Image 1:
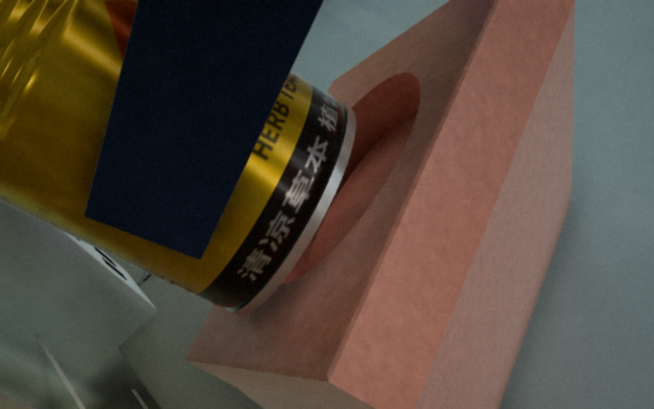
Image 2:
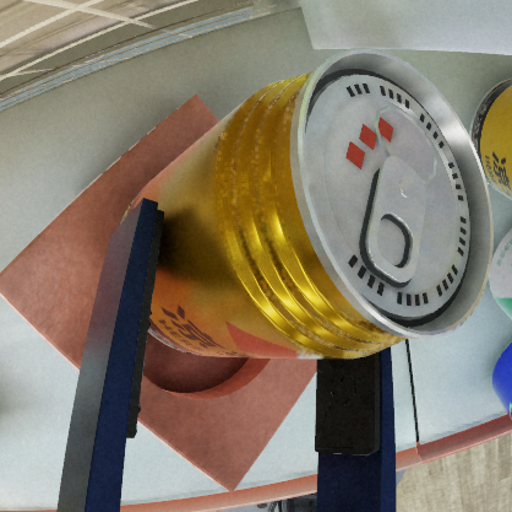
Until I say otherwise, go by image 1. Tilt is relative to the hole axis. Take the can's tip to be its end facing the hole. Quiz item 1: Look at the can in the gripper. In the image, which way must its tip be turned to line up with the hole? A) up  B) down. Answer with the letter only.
B
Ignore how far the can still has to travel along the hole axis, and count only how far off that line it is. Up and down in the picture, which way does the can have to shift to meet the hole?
Up
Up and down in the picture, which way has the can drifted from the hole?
Down
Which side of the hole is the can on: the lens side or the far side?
the far side
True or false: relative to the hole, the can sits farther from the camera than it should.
True
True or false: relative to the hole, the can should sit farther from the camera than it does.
False
